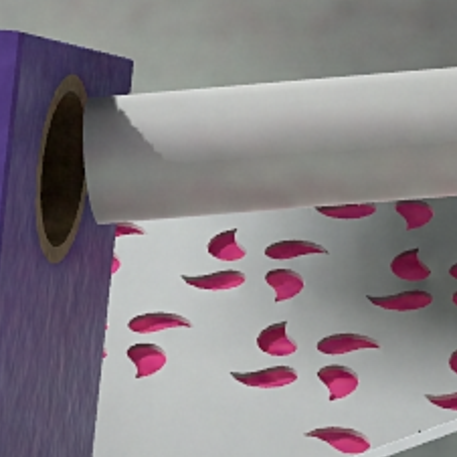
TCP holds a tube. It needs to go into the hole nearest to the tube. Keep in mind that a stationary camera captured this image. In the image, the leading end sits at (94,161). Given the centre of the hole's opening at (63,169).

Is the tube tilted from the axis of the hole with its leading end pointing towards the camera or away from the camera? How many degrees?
Towards, 6 degrees

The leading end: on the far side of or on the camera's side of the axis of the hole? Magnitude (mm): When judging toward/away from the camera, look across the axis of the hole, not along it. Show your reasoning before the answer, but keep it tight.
Leading end at (94,161), hole at (63,169)
Gap along the axis ≈ 5.0 mm
Pushed straight in, it lands at (59,157)
Its miss has a component of 5.3 px towards the camera
Scale that way ≈ 1.99 px/mm
Offset = 5.3 / 1.99 = 2.7 mm
Answer: Camera's side, 2.7 mm

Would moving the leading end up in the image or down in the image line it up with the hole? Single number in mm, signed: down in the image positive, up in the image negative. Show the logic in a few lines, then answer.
Leading end at (94,161), hole at (63,169)
Gap along the axis ≈ 5.0 mm
Pushed straight in, it lands at (59,157)
Its miss has a component of 10.9 px up in the image
Scale that way ≈ 7.21 px/mm
Offset = 10.9 / 7.21 = 1.5 mm
Answer: 1.5

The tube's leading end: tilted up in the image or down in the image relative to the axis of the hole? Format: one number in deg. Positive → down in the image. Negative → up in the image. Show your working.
Leading end at (94,161)
30 mm back along its center line: (309,143)
If it were straight, that would be at (305,182)
The difference has a component of 39.2 px up in the image
At about 7.31 px/mm, that's 39.2 / 7.31 = 5.4 mm
Its tail end leans asin(5.4 / 30) = 10° that way, so its leading end points down in the image
Answer: 10

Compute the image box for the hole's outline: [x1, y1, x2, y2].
[40, 90, 86, 246]

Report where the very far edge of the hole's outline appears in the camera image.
(85,171)

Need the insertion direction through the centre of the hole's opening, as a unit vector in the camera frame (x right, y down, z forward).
[-0.97, -0.09, 0.24]

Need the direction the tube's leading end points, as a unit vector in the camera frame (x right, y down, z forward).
[-0.99, 0.09, 0.13]

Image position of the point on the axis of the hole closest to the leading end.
(98,172)
